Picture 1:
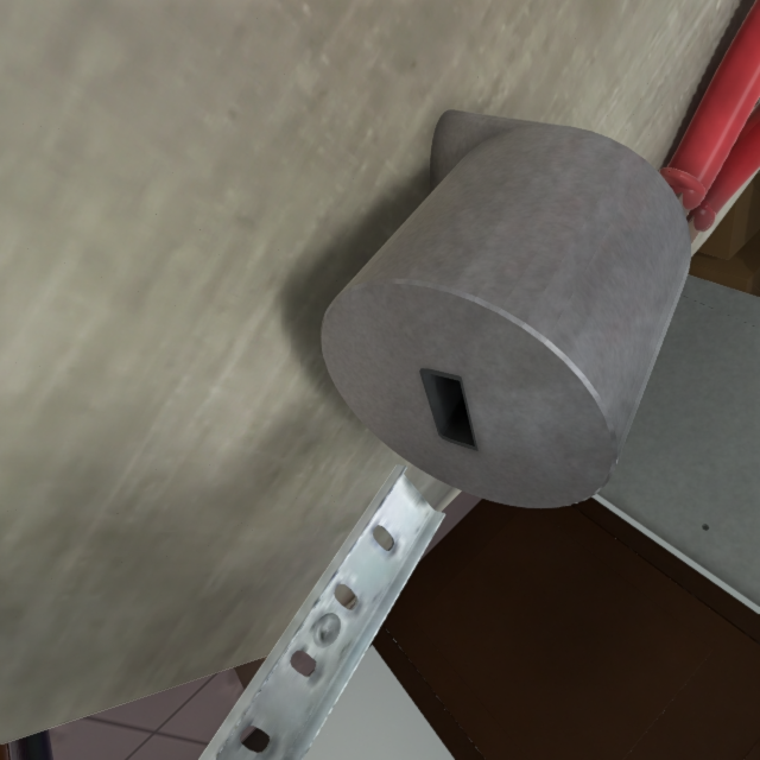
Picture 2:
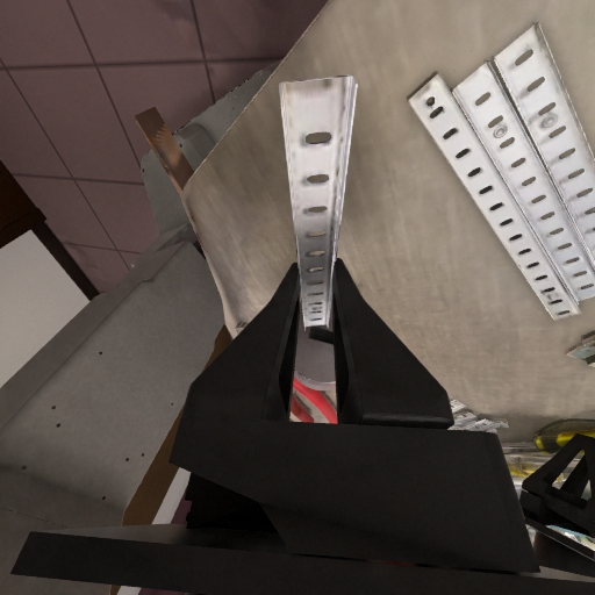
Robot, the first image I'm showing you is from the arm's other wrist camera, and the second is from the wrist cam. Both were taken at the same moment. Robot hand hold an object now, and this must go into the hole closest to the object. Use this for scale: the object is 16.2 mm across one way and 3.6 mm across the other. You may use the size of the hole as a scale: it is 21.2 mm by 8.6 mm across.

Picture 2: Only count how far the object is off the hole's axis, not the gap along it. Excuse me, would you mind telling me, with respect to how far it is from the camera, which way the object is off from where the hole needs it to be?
Too far from the camera

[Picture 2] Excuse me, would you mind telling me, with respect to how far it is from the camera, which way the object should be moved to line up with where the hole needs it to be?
Nearer the camera

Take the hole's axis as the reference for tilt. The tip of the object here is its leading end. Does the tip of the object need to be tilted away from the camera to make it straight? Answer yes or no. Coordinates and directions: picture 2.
yes

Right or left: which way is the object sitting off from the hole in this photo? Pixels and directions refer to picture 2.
left

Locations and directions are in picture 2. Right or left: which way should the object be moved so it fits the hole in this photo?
right

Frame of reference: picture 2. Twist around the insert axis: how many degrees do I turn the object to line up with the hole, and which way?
21°, clockwise

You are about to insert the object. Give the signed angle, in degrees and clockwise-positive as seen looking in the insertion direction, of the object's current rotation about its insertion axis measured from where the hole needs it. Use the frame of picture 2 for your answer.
-21°

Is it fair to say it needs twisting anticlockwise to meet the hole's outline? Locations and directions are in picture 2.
No

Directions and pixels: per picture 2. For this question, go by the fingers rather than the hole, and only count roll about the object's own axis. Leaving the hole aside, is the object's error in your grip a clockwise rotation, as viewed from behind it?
No
